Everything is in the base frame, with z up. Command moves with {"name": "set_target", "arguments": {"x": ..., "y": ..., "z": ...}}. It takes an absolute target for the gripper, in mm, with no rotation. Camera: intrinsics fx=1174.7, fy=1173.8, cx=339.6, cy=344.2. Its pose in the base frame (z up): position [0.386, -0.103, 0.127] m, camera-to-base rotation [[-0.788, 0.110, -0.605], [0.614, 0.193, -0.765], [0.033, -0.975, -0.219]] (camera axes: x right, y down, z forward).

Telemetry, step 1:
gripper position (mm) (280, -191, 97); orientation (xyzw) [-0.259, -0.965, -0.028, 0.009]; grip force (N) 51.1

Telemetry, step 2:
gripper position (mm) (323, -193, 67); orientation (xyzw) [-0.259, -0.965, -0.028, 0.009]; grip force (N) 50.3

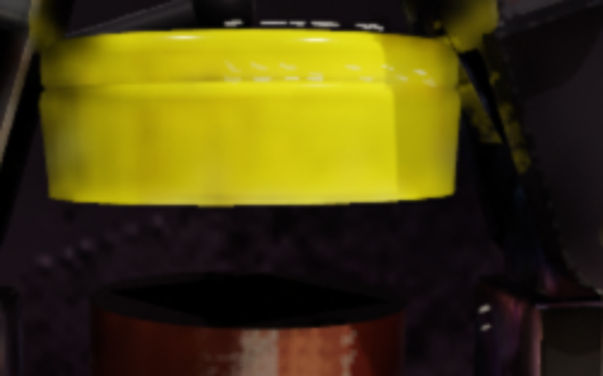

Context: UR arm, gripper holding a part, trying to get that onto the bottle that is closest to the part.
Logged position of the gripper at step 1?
(280, -191, 97)
